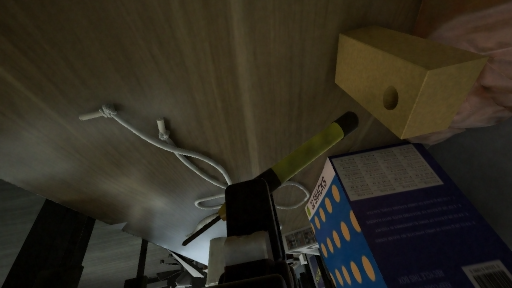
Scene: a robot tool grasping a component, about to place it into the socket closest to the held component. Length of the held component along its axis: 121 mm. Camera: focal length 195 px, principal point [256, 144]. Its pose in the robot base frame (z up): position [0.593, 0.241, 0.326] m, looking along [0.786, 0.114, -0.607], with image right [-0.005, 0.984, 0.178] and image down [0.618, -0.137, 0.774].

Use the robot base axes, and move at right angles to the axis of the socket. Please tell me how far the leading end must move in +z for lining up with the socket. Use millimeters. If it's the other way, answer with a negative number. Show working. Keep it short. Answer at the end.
Move down in the image ≈ -7.0 mm, along [0.63, 0.09, 0.77]
Move away from the camera ≈ 1.7 mm, along [0.76, 0.11, -0.64]
z: -7.0 × 0.77 + 1.7 × -0.64 = -6.5 mm
=> -6.5

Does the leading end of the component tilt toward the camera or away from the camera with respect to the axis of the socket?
Away

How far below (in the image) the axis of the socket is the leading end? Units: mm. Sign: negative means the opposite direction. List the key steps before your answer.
Leading end at [353, 118], socket at [390, 98]
Gap along the axis ≈ 25.3 mm
Pushed straight in, it lands at [394, 109]
Its miss has a component of 11.5 px down in the image
Scale that way ≈ 1.64 px/mm
Offset = 11.5 / 1.64 = 7.0 mm
=> 7.0

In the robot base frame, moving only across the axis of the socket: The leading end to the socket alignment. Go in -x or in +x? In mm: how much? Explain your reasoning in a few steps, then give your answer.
Move down in the image ≈ -7.0 mm, along [0.63, 0.09, 0.77]
Move away from the camera ≈ 1.7 mm, along [0.76, 0.11, -0.64]
x: -7.0 × 0.63 + 1.7 × 0.76 = -3.1 mm
=> -x, 3.1 mm

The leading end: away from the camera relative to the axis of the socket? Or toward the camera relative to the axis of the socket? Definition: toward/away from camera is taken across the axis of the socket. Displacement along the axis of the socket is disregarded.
Toward

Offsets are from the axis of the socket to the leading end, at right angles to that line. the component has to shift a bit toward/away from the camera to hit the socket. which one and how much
away, 1.7 mm

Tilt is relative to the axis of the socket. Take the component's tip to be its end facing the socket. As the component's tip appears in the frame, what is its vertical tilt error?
Tip tilted up

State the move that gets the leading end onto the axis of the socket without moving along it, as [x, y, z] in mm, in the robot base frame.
[-3.2, -0.5, -6.5]

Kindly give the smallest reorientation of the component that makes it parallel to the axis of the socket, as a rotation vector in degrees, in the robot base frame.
[21, 3, -4]

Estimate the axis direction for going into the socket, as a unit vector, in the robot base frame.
[-0.14, 0.99, 0.00]

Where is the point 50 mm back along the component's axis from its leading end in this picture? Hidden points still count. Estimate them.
[287, 163]

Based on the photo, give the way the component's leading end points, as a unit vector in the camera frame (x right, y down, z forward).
[0.83, -0.53, 0.17]

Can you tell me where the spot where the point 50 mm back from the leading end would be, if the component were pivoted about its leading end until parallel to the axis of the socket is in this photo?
[273, 137]

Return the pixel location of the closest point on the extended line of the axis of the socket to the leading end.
[350, 107]
